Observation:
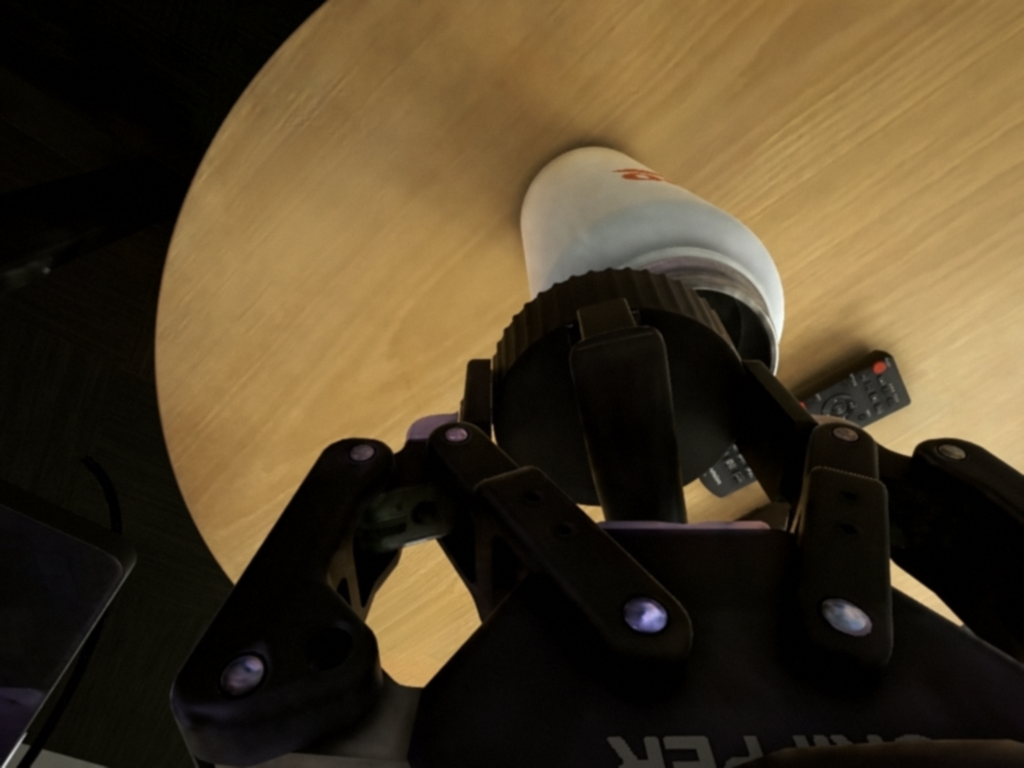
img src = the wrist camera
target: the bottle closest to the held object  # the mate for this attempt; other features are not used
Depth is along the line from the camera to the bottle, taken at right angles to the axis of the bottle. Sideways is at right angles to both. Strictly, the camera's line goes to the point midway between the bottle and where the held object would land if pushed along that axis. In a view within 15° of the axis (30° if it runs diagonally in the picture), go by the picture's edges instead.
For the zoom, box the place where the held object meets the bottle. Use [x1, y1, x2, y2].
[330, 130, 920, 720]
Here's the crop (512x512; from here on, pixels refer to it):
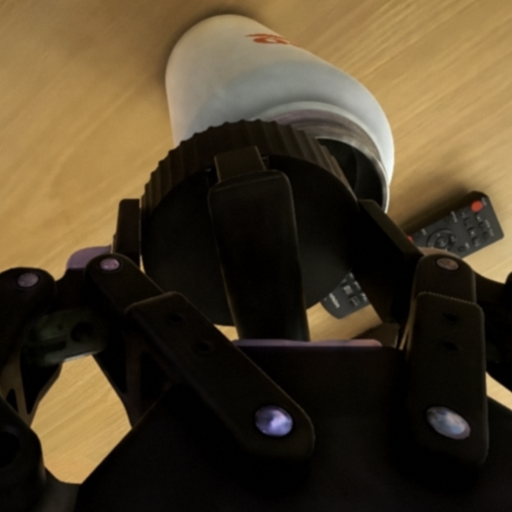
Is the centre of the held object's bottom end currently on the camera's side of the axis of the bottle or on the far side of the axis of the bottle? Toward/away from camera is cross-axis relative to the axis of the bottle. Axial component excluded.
Camera's side
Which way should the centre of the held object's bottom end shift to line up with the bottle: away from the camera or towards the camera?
Away
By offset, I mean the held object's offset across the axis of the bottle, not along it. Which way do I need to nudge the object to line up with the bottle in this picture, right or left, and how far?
Right, 21 mm
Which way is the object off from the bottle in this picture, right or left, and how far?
Left, 21 mm
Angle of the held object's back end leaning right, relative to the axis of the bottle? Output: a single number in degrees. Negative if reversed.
-5
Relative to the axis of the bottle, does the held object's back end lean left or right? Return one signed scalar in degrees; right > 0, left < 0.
-5
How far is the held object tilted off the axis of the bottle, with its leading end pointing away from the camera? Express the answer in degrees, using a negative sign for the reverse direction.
-8
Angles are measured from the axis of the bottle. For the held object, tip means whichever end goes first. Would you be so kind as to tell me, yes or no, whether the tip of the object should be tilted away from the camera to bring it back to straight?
Yes
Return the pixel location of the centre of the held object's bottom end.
(240, 212)
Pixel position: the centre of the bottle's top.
(309, 209)
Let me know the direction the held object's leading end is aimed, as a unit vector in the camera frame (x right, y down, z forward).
[-0.02, -0.59, 0.80]
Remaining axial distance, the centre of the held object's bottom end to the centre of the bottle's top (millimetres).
10 mm
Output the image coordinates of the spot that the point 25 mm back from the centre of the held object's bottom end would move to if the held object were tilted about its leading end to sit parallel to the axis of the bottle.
(254, 249)
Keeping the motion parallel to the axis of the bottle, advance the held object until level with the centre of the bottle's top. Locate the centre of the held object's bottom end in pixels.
(236, 199)
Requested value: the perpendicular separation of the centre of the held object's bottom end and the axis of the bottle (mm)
27
